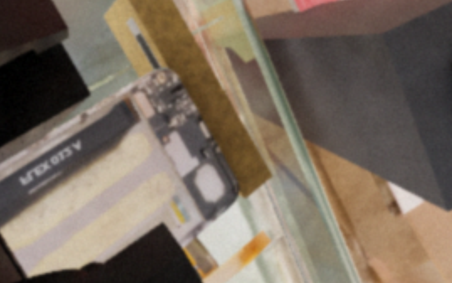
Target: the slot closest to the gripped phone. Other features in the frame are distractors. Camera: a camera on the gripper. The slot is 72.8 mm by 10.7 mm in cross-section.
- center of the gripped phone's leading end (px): x=205, y=128
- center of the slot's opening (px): x=172, y=94
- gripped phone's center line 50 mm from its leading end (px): x=111, y=198
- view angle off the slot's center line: 72°
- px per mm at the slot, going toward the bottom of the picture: 1.9
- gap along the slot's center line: 5 mm
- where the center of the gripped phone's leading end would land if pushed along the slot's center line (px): x=214, y=122

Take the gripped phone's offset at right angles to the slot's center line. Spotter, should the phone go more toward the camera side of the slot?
No

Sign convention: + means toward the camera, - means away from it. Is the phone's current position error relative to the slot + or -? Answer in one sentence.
The error is +.

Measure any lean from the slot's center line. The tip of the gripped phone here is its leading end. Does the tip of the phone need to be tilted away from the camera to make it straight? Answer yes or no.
no

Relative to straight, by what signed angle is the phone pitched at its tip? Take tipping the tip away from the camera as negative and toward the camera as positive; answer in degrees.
-5°

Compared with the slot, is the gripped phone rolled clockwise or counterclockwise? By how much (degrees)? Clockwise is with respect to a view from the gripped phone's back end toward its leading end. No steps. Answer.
0°
